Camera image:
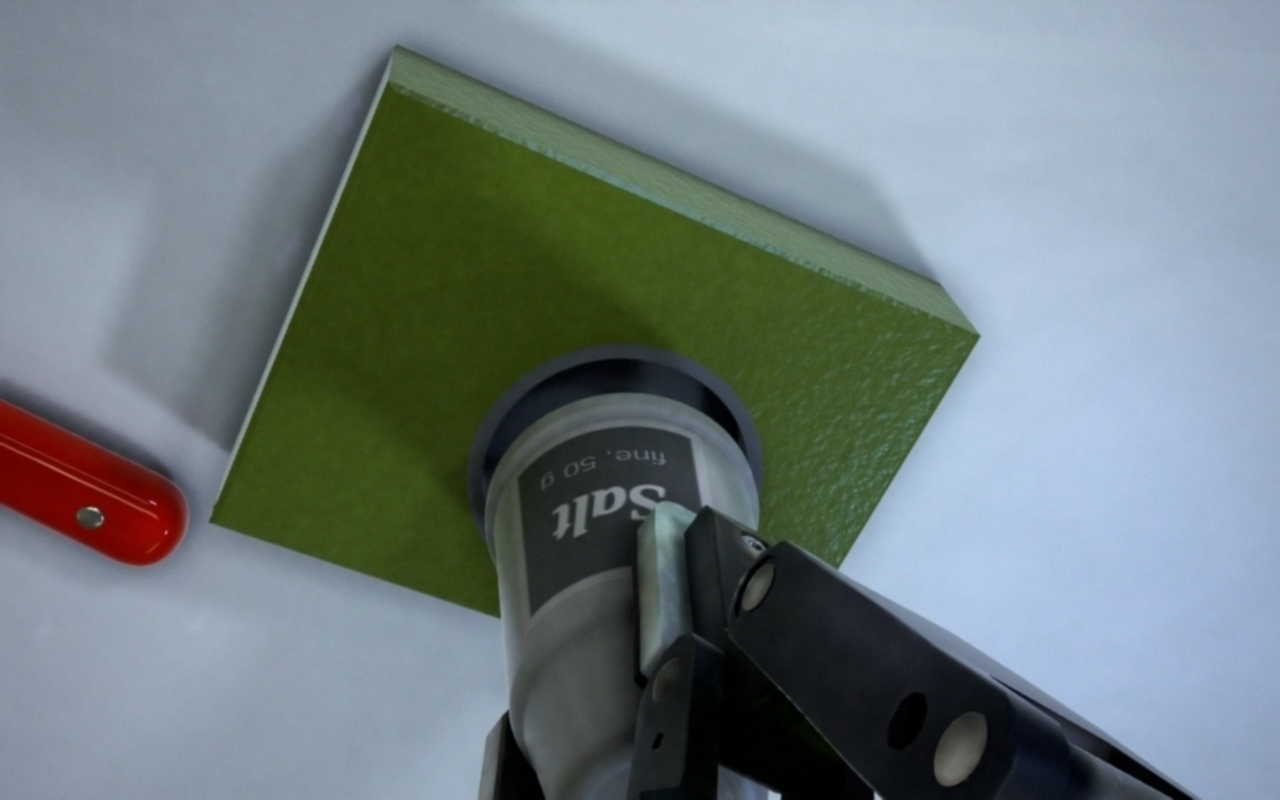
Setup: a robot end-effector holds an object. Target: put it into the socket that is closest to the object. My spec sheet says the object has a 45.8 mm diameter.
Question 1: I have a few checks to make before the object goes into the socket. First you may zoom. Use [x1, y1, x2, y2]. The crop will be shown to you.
[400, 230, 840, 670]
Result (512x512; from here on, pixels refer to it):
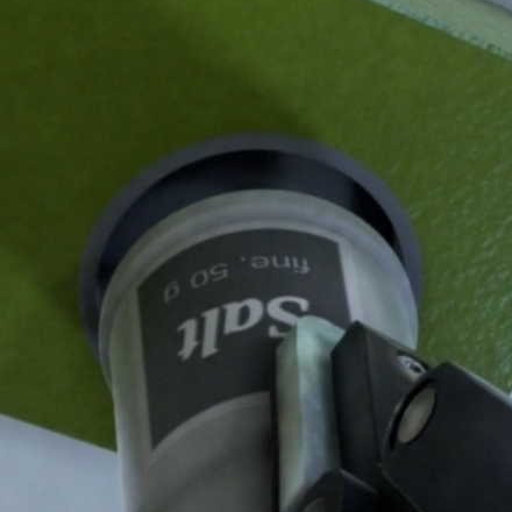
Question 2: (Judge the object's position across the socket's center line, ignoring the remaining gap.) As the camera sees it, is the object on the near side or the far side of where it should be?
the near side
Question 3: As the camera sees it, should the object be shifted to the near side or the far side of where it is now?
the far side
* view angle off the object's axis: 33 deg
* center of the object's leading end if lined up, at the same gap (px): [258, 329]
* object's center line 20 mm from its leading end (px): [268, 404]
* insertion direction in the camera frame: [-0.10, -0.44, 0.89]
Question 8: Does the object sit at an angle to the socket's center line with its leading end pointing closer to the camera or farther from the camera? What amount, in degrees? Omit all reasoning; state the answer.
closer, 2 deg
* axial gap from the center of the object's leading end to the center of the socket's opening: 11.4 mm
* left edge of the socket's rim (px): [98, 318]
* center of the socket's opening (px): [251, 290]
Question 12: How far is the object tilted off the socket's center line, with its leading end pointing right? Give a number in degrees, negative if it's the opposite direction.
1
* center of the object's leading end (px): [257, 323]
